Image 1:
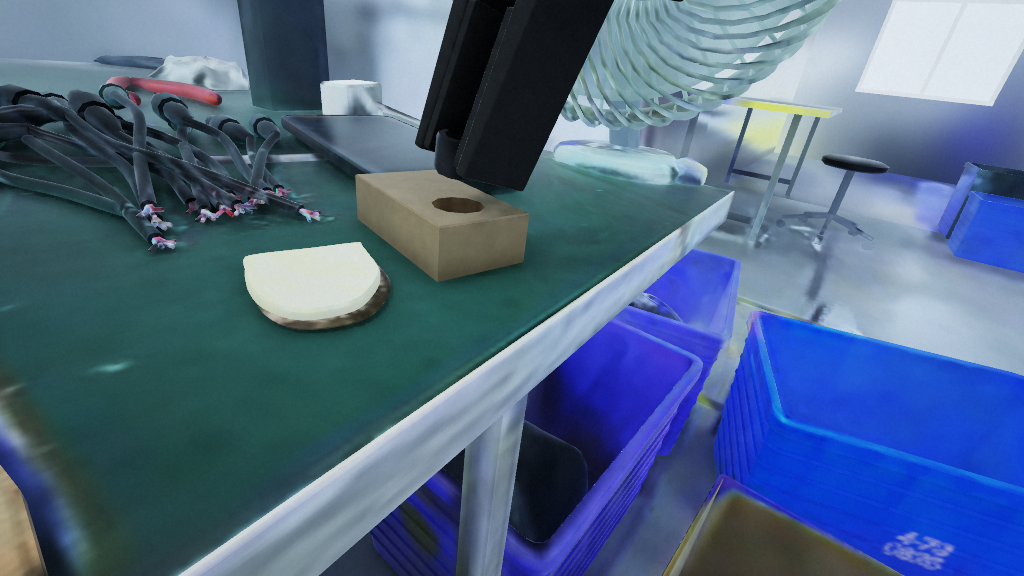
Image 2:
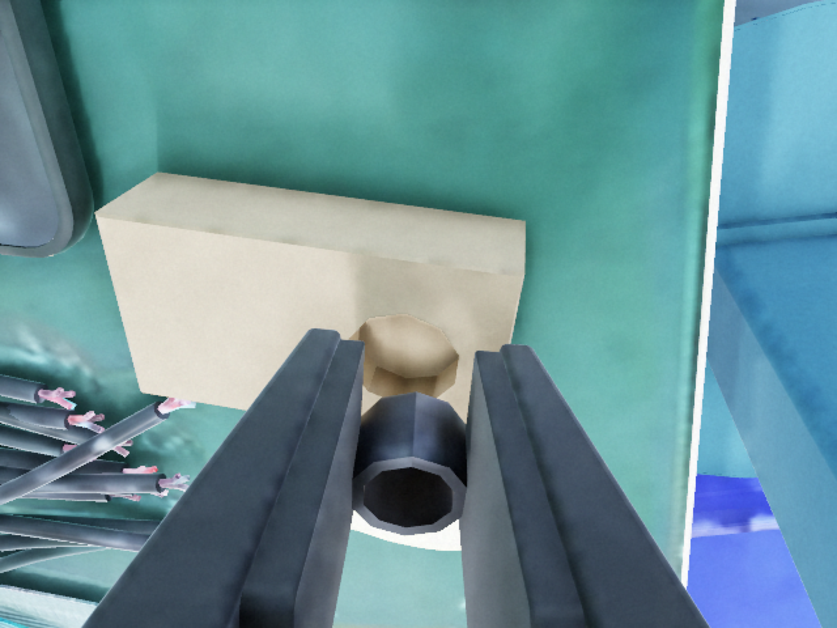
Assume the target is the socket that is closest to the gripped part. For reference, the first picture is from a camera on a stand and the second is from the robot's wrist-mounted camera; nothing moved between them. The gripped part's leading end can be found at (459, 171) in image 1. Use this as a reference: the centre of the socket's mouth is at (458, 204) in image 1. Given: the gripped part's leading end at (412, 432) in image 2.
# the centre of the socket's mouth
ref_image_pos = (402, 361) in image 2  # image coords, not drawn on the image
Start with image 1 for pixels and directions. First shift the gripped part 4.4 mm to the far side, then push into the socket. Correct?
No. Swing the gripped part's rear end 3.5° left and 6.4° to the far side, pivoting on its leading end. Then make that move, and slide it straight in.
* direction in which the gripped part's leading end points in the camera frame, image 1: [-0.17, 0.82, 0.54]
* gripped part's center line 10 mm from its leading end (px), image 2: (408, 493)
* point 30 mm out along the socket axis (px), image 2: (350, 533)
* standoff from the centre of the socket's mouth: 11.5 mm
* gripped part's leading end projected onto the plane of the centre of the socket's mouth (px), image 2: (425, 378)
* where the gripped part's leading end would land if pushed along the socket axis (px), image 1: (457, 209)
